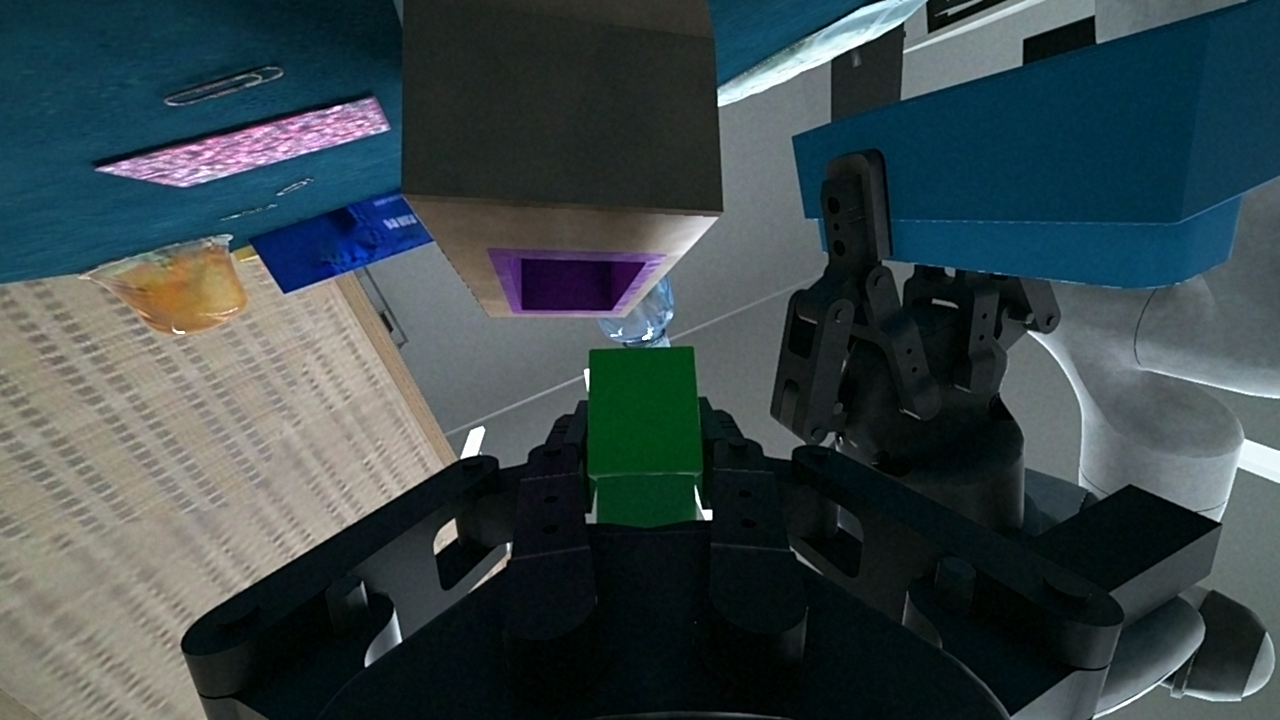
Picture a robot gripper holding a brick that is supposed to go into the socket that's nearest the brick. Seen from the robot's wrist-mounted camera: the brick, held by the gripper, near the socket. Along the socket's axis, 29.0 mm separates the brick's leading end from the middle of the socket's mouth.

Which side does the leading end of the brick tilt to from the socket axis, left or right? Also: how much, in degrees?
Right, 1°
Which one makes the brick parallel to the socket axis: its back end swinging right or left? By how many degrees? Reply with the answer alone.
Right, 1°
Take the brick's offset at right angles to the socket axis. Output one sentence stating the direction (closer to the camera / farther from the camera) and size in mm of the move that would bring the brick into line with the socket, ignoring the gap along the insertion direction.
Move it 12.0 mm closer to the camera.
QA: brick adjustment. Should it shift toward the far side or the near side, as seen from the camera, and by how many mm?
Near side, 12.0 mm
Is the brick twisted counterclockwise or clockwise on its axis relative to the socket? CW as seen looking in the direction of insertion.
Counterclockwise
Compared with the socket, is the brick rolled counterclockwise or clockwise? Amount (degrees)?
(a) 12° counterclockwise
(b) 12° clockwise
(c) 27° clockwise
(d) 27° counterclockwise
a
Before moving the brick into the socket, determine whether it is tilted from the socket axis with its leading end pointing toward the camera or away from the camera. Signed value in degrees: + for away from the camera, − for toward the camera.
15
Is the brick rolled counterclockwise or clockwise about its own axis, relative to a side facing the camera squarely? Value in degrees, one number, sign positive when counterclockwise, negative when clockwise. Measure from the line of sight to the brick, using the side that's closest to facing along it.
0
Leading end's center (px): (642, 378)
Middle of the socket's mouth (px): (572, 291)
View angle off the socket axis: 76°
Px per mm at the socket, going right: 3.1
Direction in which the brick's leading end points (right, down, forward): [-0.03, -0.94, 0.33]
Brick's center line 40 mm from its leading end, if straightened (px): (645, 493)
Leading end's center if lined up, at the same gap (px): (573, 378)
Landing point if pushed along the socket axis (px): (639, 297)
